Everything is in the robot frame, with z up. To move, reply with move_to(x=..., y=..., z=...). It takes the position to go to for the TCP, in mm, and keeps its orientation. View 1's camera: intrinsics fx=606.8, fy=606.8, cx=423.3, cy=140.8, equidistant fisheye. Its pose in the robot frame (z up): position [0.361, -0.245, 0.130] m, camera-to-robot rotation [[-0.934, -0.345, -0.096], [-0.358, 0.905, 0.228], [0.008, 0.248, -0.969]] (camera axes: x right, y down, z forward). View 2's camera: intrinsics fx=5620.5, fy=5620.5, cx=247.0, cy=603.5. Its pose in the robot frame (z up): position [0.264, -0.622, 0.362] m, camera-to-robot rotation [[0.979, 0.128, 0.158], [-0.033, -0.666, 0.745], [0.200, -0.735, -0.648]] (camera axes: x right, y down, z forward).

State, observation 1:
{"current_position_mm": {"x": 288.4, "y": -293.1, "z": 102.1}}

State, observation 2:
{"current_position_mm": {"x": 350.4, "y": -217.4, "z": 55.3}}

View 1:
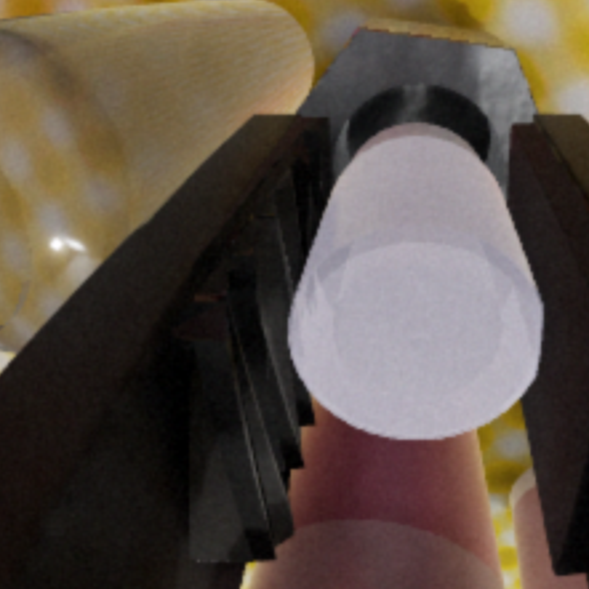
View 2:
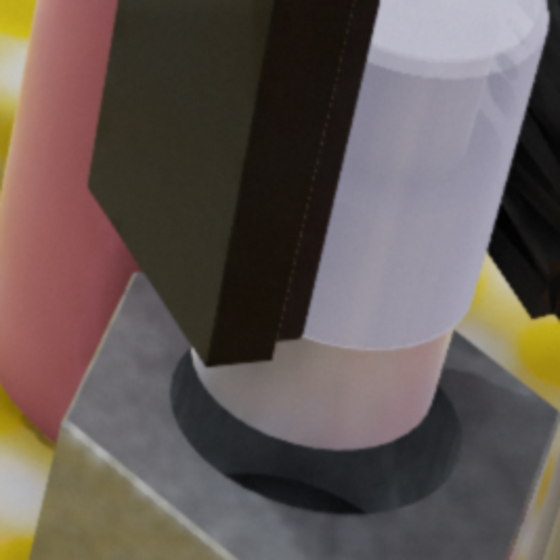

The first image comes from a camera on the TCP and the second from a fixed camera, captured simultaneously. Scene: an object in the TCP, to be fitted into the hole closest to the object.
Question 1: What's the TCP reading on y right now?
-217.4 mm

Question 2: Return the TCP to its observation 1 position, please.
move_to(x=288.4, y=-293.1, z=102.1)

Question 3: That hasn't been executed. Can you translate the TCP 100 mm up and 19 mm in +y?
move_to(x=350.4, y=-198.4, z=155.3)

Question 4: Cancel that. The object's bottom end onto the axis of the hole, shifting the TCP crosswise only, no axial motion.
move_to(x=351.2, y=-220.6, z=55.3)
